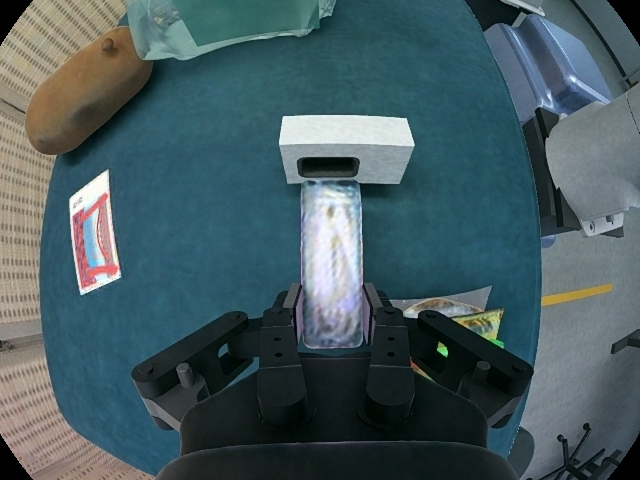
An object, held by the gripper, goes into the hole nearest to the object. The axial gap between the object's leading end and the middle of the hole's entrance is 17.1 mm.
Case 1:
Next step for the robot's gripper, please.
Swing the object's tail end 10 deg to the near side, pivoting on its leading end. Shift the object 1 mm left and 4 mm to the far side. Then push it straight in.
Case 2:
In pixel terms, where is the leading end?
(329, 183)
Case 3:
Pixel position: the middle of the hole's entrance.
(328, 167)
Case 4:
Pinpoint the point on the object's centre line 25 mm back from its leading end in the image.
(330, 218)
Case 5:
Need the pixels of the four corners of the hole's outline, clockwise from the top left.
(299, 158), (356, 158), (354, 176), (302, 176)
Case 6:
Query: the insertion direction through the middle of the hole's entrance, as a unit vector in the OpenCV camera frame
[0.00, -0.92, 0.39]
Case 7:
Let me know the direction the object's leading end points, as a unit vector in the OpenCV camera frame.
[-0.01, -0.98, 0.22]
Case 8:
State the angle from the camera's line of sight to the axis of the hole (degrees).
51
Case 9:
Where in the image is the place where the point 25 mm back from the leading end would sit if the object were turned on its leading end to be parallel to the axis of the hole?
(330, 216)
